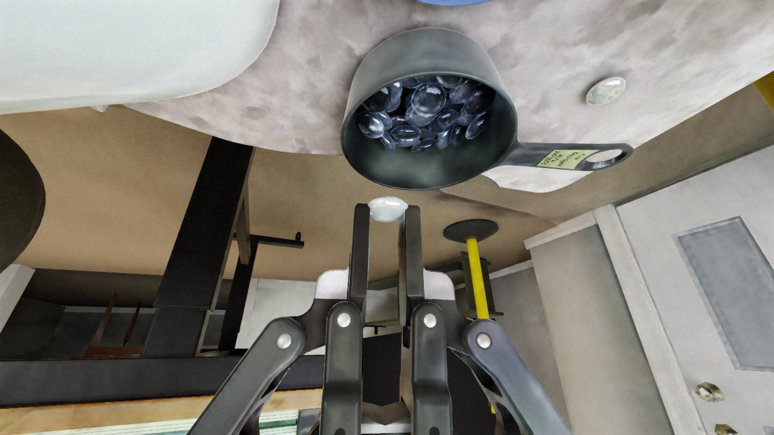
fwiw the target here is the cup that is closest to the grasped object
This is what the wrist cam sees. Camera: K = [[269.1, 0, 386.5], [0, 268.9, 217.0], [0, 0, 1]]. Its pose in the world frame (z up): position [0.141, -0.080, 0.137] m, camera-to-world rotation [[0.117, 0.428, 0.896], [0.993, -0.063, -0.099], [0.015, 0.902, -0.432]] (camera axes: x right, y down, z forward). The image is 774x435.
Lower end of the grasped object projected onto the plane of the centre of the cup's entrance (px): [386, 133]
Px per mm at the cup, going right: 2.0
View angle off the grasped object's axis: 61.0 degrees
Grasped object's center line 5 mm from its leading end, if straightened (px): [387, 212]
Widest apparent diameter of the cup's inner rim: 171 px
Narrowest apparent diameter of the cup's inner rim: 112 px

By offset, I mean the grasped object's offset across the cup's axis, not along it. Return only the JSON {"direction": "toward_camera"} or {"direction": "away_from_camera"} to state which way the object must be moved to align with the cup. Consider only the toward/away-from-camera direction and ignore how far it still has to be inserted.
{"direction": "away_from_camera"}

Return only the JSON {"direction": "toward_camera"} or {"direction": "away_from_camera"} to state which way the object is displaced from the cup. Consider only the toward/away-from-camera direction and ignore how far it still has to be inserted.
{"direction": "toward_camera"}

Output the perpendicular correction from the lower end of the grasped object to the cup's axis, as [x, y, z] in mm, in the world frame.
[12.7, 19.1, 0.0]

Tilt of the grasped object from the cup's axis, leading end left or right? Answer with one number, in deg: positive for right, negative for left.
0.7
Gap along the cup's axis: 37 mm

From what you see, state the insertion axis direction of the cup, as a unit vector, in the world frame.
[0.00, 0.00, -1.00]

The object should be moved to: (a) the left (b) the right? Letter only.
b

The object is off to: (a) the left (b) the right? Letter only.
a
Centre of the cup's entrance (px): [426, 147]
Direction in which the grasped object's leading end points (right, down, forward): [0.00, -0.90, 0.43]

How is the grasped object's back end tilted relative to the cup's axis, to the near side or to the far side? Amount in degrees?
0.0 degrees

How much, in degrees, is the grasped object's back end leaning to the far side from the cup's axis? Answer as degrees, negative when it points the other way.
0.0
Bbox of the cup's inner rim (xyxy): [344, 75, 513, 189]
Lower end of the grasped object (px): [387, 201]

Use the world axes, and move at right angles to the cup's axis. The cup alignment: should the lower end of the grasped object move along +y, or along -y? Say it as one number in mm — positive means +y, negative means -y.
19
